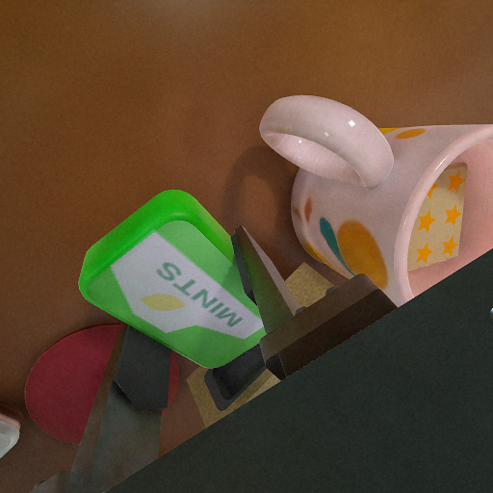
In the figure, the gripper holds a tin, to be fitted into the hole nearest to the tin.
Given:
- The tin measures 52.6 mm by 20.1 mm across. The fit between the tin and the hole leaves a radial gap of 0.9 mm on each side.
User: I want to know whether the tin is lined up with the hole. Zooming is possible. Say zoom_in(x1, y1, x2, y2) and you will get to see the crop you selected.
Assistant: zoom_in(120, 170, 410, 460)
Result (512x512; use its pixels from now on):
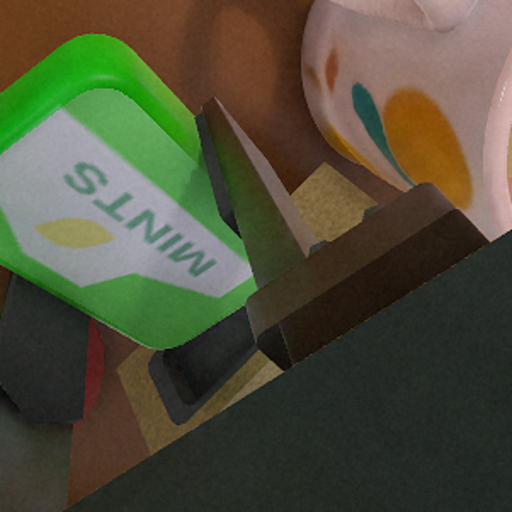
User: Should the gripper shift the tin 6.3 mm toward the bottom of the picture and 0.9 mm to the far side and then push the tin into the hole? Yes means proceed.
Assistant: No. Turn the tin 14° counterclockwise, as seen from its back end. Then make that move, and push it straight in.
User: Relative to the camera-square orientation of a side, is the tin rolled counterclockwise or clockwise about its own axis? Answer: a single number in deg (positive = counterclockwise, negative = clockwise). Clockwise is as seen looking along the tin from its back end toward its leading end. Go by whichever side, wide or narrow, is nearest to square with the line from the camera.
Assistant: -26
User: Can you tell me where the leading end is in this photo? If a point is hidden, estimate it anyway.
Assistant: (227, 286)
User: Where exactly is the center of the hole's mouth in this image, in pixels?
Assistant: (235, 319)
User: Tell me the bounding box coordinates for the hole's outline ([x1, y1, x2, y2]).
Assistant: [159, 235, 319, 411]
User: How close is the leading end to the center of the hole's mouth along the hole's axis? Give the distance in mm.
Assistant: 12.5 mm
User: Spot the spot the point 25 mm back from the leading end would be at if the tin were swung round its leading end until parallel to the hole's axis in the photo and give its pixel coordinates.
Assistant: (178, 250)
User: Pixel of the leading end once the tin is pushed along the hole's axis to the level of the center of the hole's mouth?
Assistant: (249, 302)
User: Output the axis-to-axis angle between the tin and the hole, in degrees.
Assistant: 2
